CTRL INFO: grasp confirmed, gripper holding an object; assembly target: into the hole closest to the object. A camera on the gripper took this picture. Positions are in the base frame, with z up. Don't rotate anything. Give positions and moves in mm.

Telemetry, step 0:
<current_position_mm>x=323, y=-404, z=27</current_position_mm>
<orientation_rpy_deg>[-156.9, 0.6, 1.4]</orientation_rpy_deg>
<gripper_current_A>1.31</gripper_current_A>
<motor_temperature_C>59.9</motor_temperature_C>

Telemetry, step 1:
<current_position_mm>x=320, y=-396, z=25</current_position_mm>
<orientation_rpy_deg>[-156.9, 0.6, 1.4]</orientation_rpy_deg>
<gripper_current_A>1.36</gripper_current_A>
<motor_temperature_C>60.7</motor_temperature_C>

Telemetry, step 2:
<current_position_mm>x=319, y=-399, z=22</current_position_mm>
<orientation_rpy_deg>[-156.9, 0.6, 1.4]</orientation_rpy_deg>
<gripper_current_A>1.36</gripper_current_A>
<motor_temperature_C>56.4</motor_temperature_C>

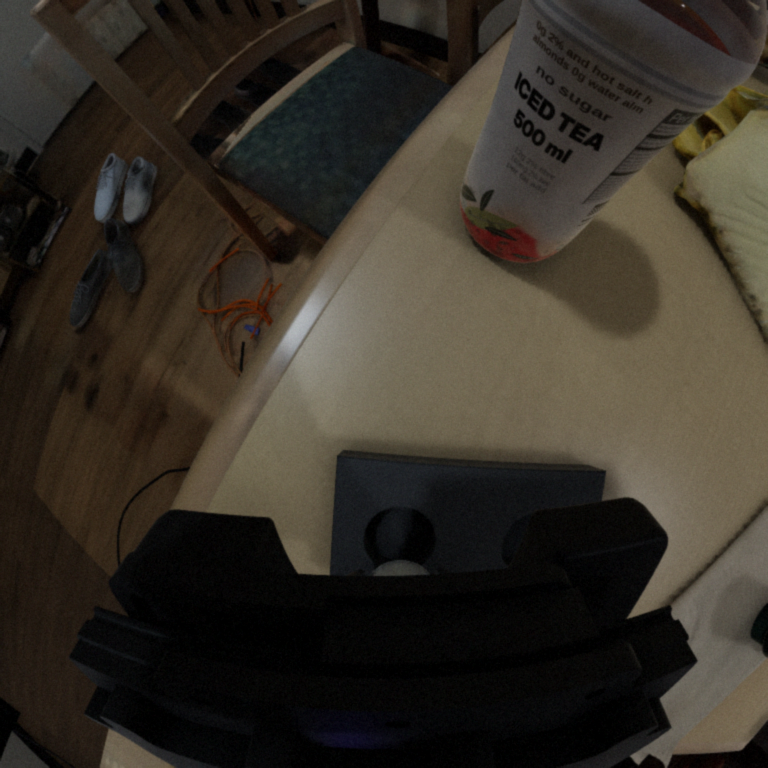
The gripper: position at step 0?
x=323, y=-404, z=27
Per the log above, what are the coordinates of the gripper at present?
x=319, y=-399, z=22
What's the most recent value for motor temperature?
56.4 C
